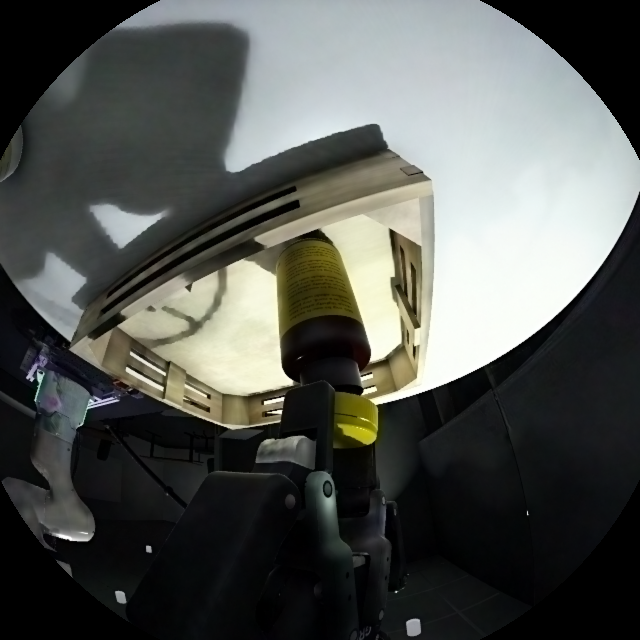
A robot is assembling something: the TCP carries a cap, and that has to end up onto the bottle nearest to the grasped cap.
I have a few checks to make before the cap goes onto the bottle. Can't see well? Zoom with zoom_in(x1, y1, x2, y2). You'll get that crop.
zoom_in(270, 350, 390, 470)
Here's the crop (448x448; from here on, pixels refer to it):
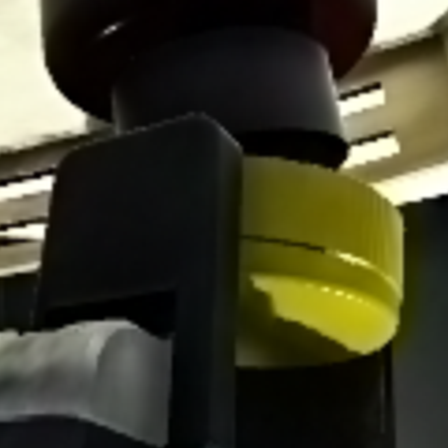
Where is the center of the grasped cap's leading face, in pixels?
(248, 225)
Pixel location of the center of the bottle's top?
(237, 175)
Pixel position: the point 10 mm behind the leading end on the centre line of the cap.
(241, 296)
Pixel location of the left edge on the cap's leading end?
(99, 216)
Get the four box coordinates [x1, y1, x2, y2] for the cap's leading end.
[96, 153, 403, 278]
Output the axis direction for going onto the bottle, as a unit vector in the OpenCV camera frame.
[-0.15, -0.78, 0.60]
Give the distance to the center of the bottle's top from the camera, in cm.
13.0 cm
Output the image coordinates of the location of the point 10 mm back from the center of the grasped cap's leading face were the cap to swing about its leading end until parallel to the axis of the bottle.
(262, 297)
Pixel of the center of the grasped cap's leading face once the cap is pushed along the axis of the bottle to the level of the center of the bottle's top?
(237, 162)
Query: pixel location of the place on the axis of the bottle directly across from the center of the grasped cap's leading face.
(249, 235)
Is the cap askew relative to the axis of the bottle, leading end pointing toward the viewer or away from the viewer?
Away
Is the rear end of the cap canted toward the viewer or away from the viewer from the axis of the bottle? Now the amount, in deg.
9 degrees toward
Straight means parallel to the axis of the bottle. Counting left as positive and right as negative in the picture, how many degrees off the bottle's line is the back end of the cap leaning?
14°
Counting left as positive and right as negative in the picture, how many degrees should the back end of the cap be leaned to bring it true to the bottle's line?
-14°
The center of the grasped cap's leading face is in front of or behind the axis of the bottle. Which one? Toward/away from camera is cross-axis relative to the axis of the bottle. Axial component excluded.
In front
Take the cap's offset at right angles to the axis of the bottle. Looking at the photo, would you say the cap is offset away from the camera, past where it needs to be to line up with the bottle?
No
